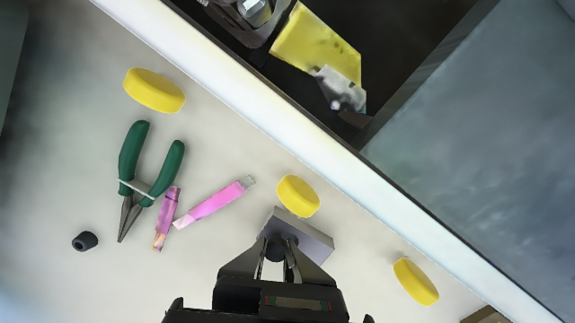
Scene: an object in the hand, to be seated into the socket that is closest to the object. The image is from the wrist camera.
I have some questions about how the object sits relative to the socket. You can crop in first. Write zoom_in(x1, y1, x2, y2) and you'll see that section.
zoom_in(240, 190, 340, 290)
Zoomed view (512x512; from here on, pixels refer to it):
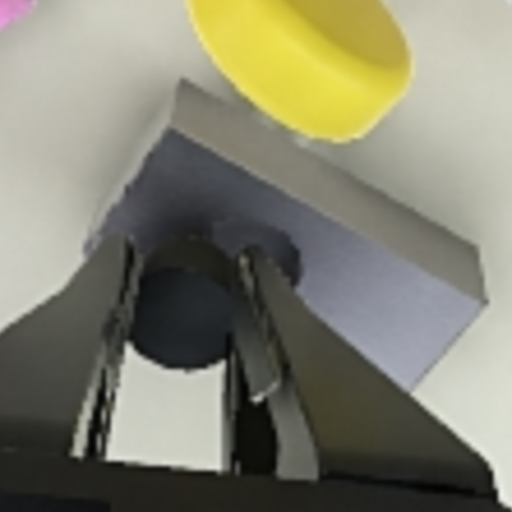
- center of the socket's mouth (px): (244, 265)
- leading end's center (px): (190, 274)
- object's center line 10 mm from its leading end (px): (181, 313)
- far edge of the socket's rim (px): (236, 312)
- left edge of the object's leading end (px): (140, 265)
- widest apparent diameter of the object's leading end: 99 px
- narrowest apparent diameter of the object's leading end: 81 px
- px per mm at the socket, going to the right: 5.3
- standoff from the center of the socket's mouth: 2.8 mm
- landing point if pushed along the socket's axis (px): (192, 264)
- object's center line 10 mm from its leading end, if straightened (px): (182, 313)
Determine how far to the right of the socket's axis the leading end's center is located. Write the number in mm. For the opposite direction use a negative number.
-9.9
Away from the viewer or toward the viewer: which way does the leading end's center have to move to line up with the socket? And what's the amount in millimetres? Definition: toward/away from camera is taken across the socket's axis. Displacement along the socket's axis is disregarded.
toward, 1.8 mm
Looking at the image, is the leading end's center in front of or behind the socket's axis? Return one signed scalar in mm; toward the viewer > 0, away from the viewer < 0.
-1.8
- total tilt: 1°
